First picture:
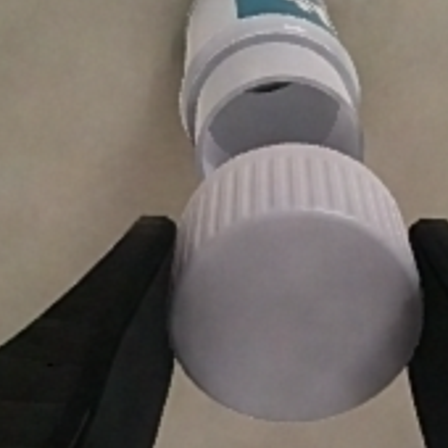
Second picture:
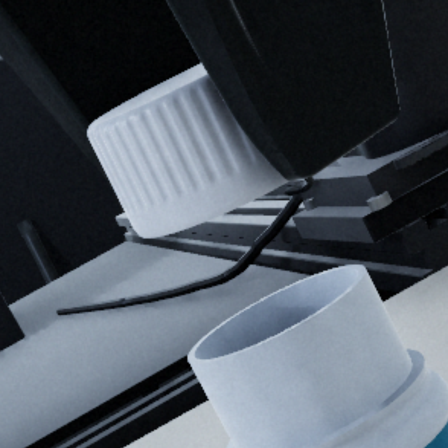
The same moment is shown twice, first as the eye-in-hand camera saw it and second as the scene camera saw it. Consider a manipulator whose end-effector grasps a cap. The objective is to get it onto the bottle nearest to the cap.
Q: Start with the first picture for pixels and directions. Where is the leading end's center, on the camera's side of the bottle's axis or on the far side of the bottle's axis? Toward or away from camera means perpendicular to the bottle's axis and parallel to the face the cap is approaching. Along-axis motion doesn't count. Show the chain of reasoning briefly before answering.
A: The first picture: leading end at (290, 244), bottle at (281, 153)
The second picture: leading end at (242, 184), bottle at (275, 312)
Let g be the gap along the axis, d the offset away from the first picture's camera, and s the offset to the right in the first picture
s ≈ -1.1 mm
In the first picture it looks 14.0 mm out along the axis: 0.49 g + 0.87 d + 0.01 s = 14.0
In the second picture it looks 19.7 mm out along the axis: 0.98 g + 0.13 d + 0.15 s = 19.7
Solving: g = 19.6 mm, d = 5.1 mm
So: far side
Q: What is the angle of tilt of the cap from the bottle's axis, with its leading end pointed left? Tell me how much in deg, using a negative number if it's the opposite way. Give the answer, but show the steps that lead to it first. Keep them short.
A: Leading end at (290, 244)
10 mm back along its center line: (293, 284)
If it were straight, that would be at (298, 285)
The difference has a component of 4.3 px left
At about 6.89 px/mm, that's 4.3 / 6.89 = 0.6 mm
Its tail end leans asin(0.6 / 10) = 3° that way, so its leading end points right
So: -3
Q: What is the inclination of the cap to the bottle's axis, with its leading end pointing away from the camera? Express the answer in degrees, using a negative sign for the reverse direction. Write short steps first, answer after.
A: If it were straight, the cap would be seen about 36° from end-on
It's seen about 34° from end-on
Its tail end leans 36 - 34 = 2° towards the camera, so its leading end points away from the camera
So: 2
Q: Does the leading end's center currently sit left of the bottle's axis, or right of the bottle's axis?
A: left
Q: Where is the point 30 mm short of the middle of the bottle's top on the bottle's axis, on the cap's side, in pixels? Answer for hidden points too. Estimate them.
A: (300, 256)
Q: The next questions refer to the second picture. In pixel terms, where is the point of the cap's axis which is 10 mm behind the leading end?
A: (213, 124)
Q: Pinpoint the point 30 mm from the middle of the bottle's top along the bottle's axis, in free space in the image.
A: (184, 137)
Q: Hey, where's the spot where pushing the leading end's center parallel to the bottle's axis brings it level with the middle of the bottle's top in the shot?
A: (299, 296)
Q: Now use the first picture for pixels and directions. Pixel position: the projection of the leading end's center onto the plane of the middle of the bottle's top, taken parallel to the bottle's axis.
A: (279, 179)
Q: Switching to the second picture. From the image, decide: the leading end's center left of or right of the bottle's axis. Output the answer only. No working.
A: right
